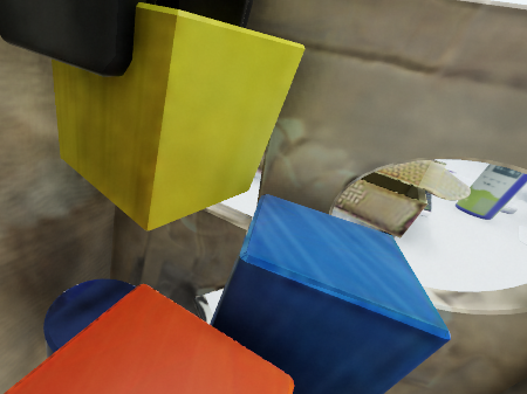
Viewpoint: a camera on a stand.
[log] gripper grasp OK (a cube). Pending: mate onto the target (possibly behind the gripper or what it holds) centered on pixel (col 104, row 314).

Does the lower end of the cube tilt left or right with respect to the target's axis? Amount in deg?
Right, 1°

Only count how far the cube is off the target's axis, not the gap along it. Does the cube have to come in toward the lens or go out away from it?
in

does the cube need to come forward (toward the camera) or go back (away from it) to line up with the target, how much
forward, 6 mm

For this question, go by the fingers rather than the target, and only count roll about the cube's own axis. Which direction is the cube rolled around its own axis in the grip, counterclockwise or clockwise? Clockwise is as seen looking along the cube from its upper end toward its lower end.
Clockwise

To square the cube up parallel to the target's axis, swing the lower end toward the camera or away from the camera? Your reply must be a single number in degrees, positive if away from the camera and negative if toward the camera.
-4

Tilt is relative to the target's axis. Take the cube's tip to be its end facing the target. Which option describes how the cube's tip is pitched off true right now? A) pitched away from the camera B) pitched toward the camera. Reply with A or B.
A

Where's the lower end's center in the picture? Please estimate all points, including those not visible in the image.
[157, 175]

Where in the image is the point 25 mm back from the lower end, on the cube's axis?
[178, 33]

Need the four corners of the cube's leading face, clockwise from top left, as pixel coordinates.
[59, 158], [164, 143], [249, 192], [146, 234]

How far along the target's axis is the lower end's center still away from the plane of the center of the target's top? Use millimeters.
38 mm

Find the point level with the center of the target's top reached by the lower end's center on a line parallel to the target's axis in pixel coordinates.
[138, 298]
